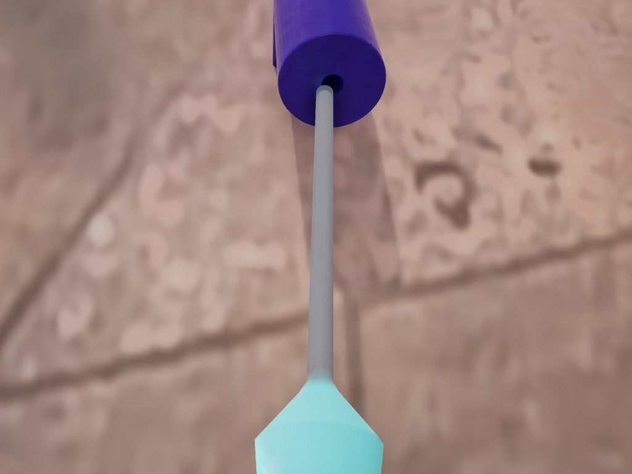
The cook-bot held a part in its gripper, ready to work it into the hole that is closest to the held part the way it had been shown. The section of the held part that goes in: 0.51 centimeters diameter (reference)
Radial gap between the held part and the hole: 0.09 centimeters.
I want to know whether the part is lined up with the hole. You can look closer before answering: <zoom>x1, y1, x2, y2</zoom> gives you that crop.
<zoom>280, 60, 380, 160</zoom>
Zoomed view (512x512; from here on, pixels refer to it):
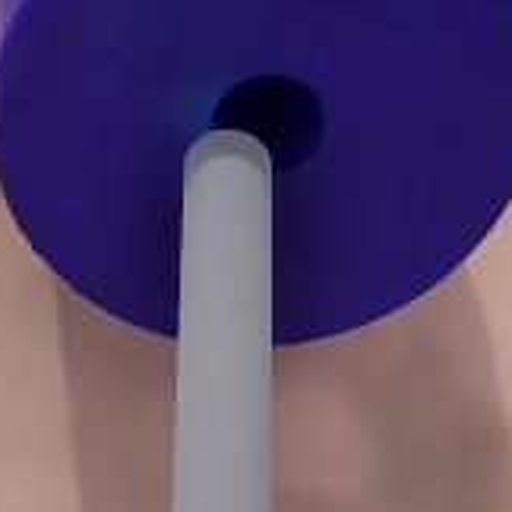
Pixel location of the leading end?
(227, 166)
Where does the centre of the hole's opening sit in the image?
(267, 125)
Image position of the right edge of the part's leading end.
(271, 161)
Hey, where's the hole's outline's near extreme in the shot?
(259, 75)
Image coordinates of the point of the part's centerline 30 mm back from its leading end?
(222, 503)
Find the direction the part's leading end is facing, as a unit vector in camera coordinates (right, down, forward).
[0.02, -0.76, 0.65]
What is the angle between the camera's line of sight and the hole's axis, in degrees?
33°
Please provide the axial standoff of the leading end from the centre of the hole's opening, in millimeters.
3.2 mm
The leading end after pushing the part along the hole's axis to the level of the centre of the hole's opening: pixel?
(223, 135)
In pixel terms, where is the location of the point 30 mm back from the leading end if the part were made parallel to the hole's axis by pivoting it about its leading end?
(278, 495)
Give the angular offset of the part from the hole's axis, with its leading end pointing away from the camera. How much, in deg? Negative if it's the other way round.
0
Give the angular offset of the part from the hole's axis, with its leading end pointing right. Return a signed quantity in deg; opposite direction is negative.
+6
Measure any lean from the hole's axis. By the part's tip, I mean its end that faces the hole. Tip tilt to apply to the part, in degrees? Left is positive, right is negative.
+6°
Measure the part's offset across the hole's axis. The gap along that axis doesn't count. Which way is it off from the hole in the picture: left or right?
Left
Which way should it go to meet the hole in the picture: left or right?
Right
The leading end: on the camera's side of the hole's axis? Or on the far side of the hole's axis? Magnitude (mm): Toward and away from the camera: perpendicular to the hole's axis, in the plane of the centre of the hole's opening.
far side, 0.1 mm
